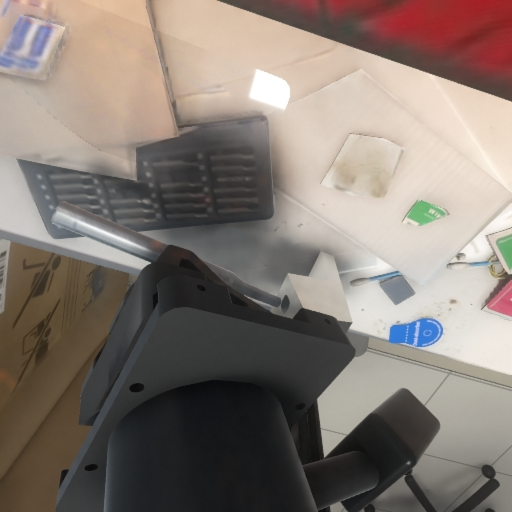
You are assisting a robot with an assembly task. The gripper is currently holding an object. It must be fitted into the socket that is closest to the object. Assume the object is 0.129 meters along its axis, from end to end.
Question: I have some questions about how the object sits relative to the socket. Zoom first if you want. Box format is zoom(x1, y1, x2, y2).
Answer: zoom(230, 250, 330, 350)
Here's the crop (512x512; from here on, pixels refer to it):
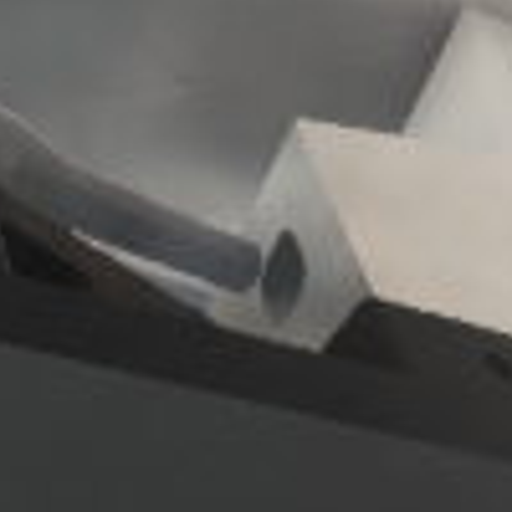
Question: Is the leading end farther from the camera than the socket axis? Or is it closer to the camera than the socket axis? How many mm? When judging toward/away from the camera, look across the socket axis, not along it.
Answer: Closer, 1.6 mm
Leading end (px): (254, 272)
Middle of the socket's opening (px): (282, 277)
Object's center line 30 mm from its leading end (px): (24, 177)
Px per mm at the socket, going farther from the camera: 3.8
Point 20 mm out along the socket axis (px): (125, 255)
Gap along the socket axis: 4.5 mm
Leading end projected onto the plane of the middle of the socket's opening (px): (289, 277)
